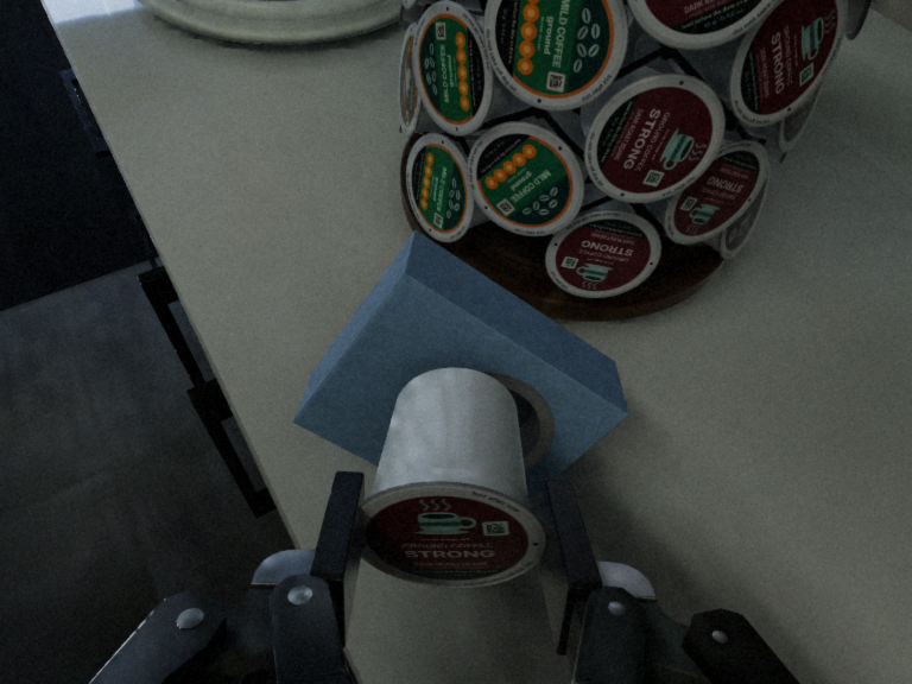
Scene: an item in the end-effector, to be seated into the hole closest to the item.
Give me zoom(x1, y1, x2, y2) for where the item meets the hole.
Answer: zoom(200, 150, 650, 600)
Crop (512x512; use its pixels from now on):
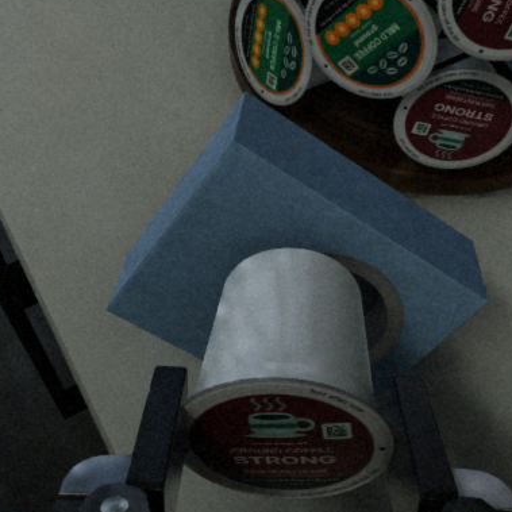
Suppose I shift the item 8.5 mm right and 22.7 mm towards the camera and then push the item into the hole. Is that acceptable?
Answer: No. That move goes the wrong way. Swing the item's back end 10° towards the camera, pivoting on its leading end. Move the item 8.5 mm right and 22.7 mm away from the camera. Then guide it straight in.
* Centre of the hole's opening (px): [321, 319]
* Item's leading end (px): [292, 293]
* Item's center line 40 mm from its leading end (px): [281, 428]
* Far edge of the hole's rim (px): [318, 366]
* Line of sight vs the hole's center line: 42°
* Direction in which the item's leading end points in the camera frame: [0.06, -0.69, 0.72]
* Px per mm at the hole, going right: 3.3
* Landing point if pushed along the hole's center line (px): [295, 257]
